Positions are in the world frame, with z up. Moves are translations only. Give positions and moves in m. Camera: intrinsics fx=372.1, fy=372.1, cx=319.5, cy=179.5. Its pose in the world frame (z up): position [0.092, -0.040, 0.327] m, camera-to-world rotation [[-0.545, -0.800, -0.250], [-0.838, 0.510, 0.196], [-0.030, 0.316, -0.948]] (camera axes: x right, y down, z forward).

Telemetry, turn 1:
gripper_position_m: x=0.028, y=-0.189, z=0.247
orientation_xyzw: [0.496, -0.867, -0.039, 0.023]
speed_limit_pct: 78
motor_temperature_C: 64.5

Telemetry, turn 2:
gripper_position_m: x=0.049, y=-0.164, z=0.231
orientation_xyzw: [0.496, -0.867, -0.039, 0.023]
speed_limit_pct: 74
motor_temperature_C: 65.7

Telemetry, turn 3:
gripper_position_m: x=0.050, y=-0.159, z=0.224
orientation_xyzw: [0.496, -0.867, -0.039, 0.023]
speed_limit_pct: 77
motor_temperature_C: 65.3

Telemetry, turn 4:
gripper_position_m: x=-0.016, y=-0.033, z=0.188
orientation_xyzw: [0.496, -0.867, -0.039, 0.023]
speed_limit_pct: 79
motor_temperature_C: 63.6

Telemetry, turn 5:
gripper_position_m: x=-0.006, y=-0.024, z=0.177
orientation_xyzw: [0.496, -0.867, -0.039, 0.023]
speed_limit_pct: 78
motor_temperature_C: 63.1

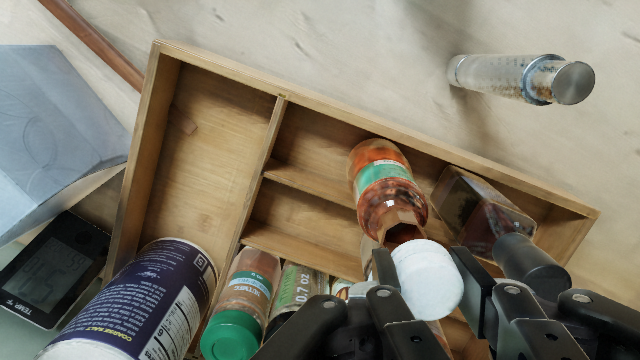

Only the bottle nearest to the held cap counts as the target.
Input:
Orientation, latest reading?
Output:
[0.496, -0.867, -0.039, 0.023]

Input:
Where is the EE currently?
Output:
x=-0.006, y=-0.024, z=0.177

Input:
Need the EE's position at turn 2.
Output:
x=0.049, y=-0.164, z=0.231

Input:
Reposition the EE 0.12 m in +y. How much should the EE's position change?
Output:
x=0.000, y=0.120, z=0.000
